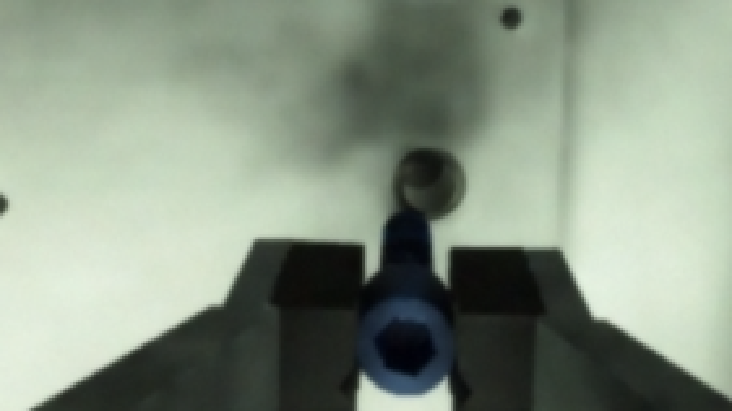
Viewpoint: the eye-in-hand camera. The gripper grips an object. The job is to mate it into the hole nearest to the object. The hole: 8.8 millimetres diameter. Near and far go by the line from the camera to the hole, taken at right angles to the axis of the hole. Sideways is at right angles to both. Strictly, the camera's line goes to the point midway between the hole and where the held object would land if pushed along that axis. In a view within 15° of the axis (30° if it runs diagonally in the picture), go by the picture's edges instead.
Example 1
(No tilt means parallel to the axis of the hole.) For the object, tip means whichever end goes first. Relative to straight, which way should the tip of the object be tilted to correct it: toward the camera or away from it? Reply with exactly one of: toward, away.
toward
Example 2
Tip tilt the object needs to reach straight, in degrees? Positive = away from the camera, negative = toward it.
-3°
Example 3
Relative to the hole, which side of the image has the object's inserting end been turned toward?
Right
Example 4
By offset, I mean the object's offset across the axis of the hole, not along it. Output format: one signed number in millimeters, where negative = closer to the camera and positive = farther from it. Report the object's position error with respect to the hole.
4.7
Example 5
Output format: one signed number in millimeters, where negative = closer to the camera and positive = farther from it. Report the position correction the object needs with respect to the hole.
-4.7
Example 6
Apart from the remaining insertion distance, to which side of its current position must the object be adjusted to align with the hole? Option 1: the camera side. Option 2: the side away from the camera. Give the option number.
1
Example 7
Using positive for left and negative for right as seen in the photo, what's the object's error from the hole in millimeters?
+6.4 mm
